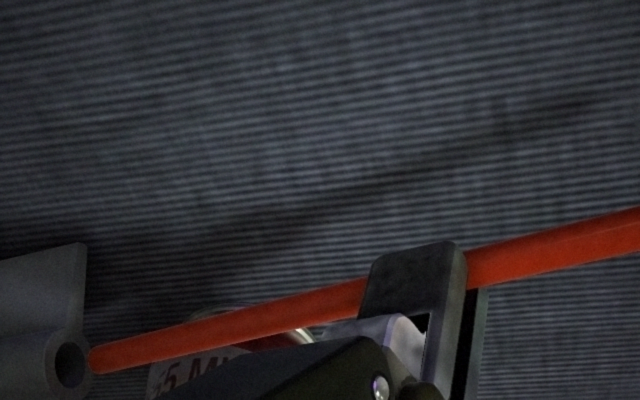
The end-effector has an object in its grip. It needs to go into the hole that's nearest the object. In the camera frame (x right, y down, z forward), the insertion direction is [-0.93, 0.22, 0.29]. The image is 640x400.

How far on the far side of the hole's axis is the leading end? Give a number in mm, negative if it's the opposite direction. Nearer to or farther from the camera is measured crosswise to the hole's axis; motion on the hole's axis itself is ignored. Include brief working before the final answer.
Leading end at [98, 360], hole at [70, 365]
Gap along the axis ≈ 8.5 mm
Pushed straight in, it lands at [75, 364]
Its miss has a component of 4.8 px away from the camera
Scale that way ≈ 2.15 px/mm
Offset = 4.8 / 2.15 = 2.2 mm
Answer: 2.2

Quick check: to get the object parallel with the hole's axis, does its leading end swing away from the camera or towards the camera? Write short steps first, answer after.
Leading end at [98, 360]
50 mm back along its center line: [225, 329]
If it were straight, that would be at [247, 333]
The difference has a component of 17.5 px towards the camera
At about 1.57 px/mm, that's 17.5 / 1.57 = 11.1 mm
Its rear end leans asin(11.1 / 50) = 13° that way, so its leading end points away from the camera
Answer: Towards

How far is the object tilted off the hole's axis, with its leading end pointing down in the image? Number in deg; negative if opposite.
2
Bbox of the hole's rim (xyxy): [54, 341, 85, 388]
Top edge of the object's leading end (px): [96, 346]
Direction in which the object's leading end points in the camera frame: [-0.83, 0.28, 0.48]
